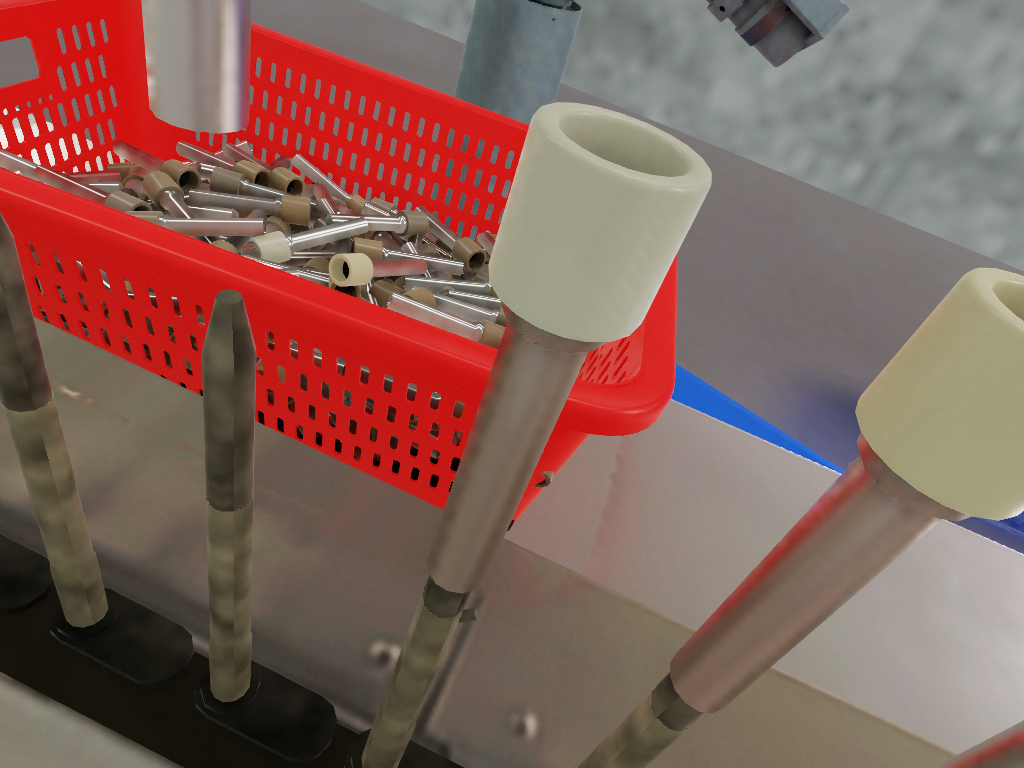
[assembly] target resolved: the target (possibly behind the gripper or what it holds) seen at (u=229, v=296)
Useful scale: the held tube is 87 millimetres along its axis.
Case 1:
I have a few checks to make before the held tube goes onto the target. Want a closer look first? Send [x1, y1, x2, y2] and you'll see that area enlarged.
[0, 0, 450, 450]
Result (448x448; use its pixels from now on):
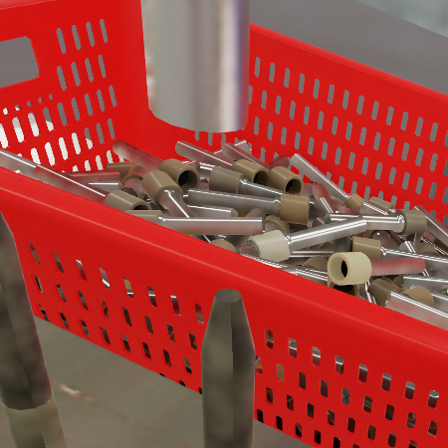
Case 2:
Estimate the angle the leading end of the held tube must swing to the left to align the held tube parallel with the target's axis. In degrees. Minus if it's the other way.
0
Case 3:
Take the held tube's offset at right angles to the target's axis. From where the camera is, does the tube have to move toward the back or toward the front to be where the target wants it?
front
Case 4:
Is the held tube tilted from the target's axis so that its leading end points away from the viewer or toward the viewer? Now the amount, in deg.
Toward, 1°
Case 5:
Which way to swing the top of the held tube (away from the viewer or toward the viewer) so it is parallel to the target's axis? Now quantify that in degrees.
Toward, 1°
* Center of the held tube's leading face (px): (200, 113)
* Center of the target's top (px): (228, 295)
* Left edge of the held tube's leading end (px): (148, 106)
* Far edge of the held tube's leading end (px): (200, 97)
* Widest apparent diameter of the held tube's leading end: 99 px
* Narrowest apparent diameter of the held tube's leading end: 34 px
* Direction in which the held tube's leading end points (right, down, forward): [-0.27, 0.75, 0.61]
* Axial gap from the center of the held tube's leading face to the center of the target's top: 28.9 mm
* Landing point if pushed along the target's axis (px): (205, 288)
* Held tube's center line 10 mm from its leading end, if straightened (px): (197, 34)
